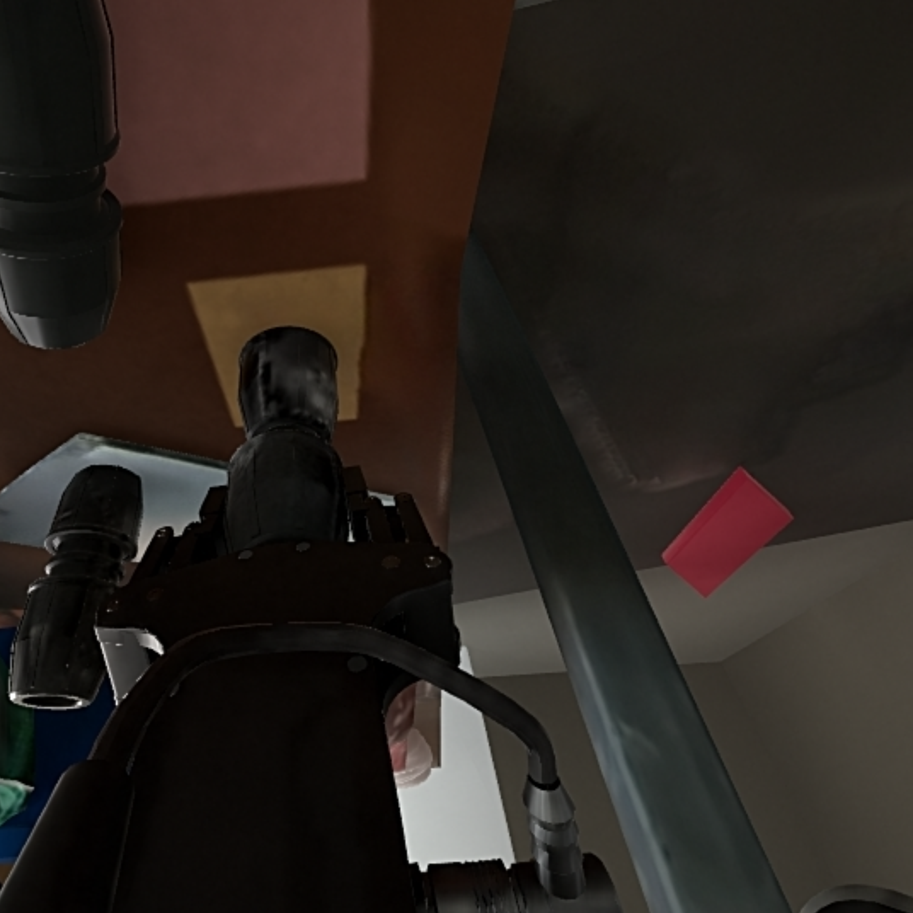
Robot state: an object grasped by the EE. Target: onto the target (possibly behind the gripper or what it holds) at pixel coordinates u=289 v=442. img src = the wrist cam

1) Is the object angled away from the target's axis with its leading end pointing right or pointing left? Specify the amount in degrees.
1° left
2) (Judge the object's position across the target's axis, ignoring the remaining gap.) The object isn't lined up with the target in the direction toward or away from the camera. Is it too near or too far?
Too far
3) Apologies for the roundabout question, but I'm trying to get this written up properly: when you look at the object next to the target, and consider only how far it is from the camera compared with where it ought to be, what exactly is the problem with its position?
It's too far from the camera
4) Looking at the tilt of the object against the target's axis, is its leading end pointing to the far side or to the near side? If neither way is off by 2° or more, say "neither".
Far side
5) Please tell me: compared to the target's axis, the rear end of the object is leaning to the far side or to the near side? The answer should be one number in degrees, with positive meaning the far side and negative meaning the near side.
-18
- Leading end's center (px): [285, 476]
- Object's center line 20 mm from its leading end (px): [286, 513]
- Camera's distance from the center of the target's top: 21.0 cm
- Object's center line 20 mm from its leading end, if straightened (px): [286, 523]
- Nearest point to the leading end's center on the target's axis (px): [289, 471]
